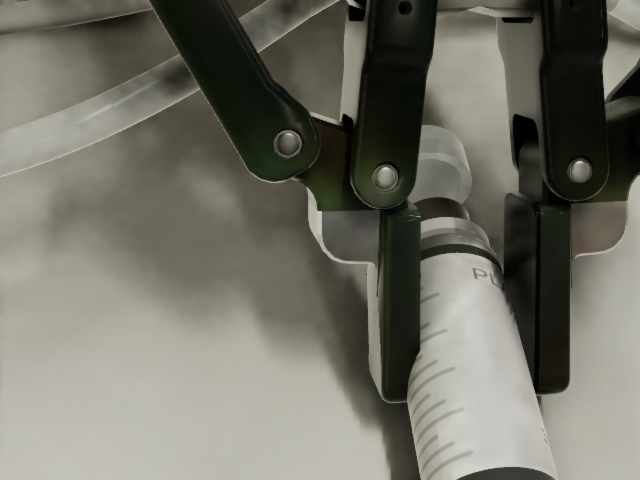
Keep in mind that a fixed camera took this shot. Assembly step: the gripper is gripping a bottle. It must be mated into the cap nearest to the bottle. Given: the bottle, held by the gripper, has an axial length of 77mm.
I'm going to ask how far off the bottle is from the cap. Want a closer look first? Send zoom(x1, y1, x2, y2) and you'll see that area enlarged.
zoom(240, 120, 570, 450)
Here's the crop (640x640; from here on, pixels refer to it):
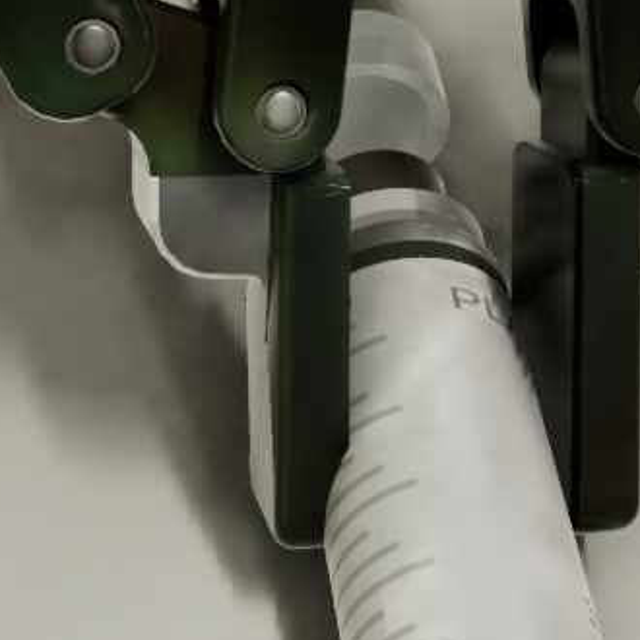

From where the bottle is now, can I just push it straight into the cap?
Yes. It's lined up and straight, so slide it straight in.
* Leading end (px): (372, 199)
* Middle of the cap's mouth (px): (356, 132)
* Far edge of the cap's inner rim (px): (367, 184)
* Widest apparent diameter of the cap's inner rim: 154 px
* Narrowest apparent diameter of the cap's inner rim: 108 px
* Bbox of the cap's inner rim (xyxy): [280, 76, 432, 186]
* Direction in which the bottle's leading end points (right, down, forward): [-0.09, -0.72, 0.69]
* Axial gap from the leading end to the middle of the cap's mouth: 0.0109 m
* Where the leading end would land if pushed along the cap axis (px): (357, 132)
